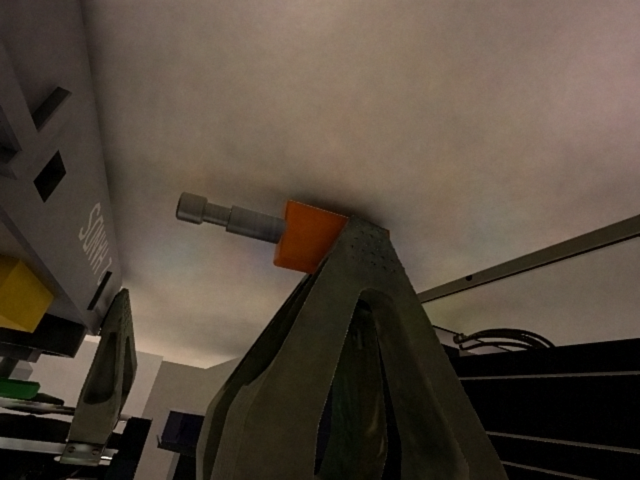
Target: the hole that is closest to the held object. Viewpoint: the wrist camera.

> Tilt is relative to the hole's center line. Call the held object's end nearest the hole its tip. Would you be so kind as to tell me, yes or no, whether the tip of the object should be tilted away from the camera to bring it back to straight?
No

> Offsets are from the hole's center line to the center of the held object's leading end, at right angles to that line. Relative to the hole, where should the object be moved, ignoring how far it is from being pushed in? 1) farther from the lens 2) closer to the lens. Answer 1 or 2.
2

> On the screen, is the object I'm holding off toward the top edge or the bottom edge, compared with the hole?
top

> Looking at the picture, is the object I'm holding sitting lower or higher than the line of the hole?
higher

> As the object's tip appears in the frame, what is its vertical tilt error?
Tip tilted down

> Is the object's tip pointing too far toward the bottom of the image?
Yes
